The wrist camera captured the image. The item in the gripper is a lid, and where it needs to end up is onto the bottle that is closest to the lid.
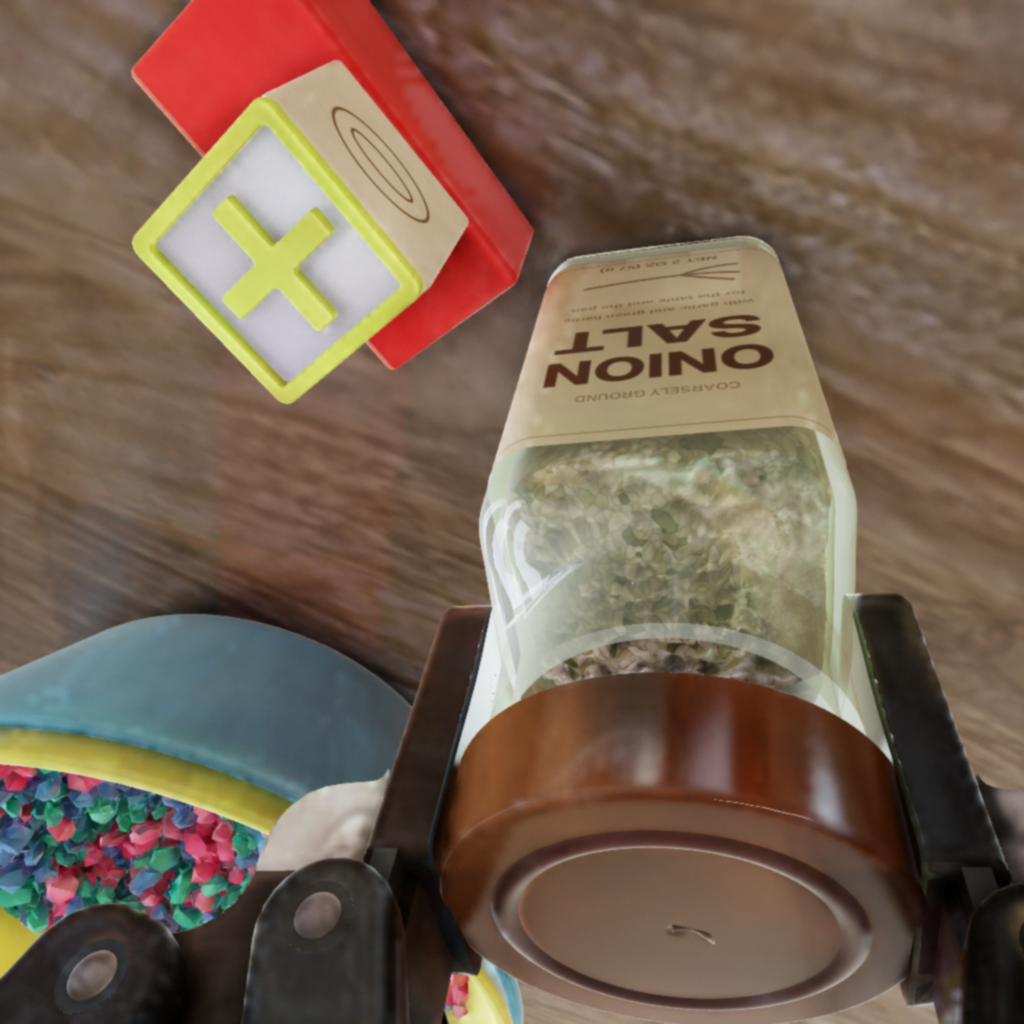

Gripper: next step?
Tilt the lid's rear end 5 degrees toward the viewer, pivoting on its leading end. Move the lid 4.2 mm toward the viewer. Then push it straight on.
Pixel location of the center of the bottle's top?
[670, 762]
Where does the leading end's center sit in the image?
[673, 812]
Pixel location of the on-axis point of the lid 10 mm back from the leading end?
[674, 908]
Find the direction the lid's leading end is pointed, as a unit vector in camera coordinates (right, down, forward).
[0.13, -0.64, 0.76]
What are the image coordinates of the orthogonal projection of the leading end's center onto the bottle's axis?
[671, 786]
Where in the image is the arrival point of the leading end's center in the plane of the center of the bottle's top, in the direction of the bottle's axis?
[673, 789]
